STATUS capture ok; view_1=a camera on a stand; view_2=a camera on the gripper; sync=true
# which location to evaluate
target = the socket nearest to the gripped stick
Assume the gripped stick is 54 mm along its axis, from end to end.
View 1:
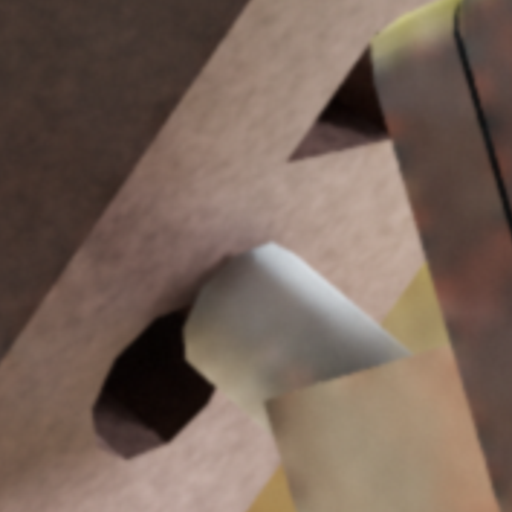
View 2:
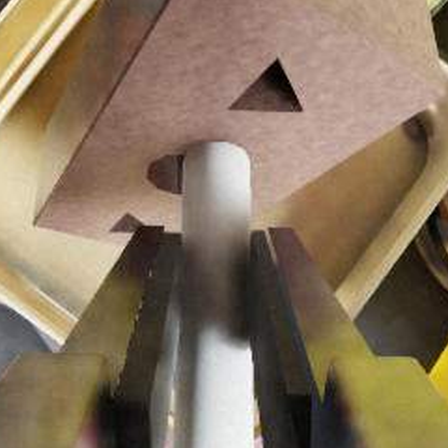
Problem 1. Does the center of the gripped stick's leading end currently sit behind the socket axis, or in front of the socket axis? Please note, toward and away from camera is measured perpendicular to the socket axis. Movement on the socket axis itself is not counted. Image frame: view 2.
In front
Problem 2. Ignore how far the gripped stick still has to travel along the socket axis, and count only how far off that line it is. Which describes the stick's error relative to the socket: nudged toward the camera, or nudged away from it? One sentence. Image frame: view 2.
It's nudged toward the camera.
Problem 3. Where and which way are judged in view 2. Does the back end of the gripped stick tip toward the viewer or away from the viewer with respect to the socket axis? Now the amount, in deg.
Away, 1.0 degrees
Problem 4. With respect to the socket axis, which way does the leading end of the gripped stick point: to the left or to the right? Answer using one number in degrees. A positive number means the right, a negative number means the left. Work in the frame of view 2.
1.1
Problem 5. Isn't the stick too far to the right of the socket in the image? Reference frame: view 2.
Yes
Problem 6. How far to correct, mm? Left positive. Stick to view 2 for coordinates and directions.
6.1 mm
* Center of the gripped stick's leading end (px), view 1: (241, 307)
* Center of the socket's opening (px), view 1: (162, 382)
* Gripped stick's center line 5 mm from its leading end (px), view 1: (280, 341)
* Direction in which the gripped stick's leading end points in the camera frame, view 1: [-0.62, -0.60, 0.51]
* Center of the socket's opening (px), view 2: (184, 176)
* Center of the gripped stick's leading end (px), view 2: (216, 161)
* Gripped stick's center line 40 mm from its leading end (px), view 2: (213, 381)
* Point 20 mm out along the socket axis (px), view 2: (182, 270)
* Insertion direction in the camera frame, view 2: [-0.01, -0.95, 0.31]
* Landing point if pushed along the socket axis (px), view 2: (216, 158)
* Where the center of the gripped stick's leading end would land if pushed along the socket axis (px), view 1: (235, 303)
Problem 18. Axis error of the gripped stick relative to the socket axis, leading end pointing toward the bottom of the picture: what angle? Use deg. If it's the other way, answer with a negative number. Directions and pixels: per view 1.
-1.4
